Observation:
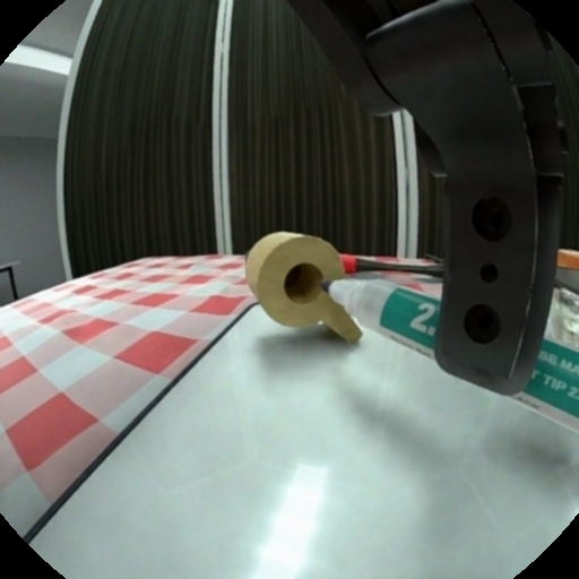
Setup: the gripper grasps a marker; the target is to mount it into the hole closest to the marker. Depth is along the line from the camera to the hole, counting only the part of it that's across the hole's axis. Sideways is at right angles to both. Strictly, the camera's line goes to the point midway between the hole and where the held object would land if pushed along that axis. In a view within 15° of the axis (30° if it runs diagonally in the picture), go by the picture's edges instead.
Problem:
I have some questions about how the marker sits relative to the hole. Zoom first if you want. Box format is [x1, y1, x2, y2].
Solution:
[240, 160, 460, 380]
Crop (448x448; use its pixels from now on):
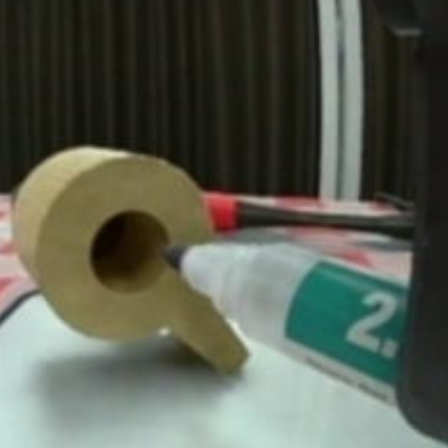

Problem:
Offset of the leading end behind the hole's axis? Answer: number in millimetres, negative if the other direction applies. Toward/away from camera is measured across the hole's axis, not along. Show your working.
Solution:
Leading end at [164, 251], hole at [131, 252]
Gap along the axis ≈ 11.2 mm
Pushed straight in, it lands at [142, 239]
Its miss has a component of 2.4 px away from the viewer
Scale that way ≈ 4.23 px/mm
Offset = 2.4 / 4.23 = 0.6 mm
=> 0.6

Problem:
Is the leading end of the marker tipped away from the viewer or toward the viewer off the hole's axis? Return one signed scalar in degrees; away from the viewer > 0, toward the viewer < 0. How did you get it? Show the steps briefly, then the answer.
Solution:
Leading end at [164, 251]
30 mm back along its center line: [286, 299]
If it were straight, that would be at [251, 300]
The difference has a component of 33.2 px away from the viewer
At about 4.98 px/mm, that's 33.2 / 4.98 = 6.7 mm
Its rear end leans asin(6.7 / 30) = 13° that way, so its leading end points toward the viewer
=> -13

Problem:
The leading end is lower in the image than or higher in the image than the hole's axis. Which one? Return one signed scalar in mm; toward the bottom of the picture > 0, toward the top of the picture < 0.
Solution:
-3.6

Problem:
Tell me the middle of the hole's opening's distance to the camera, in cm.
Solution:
10.9 cm

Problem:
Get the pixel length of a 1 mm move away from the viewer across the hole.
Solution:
4.2
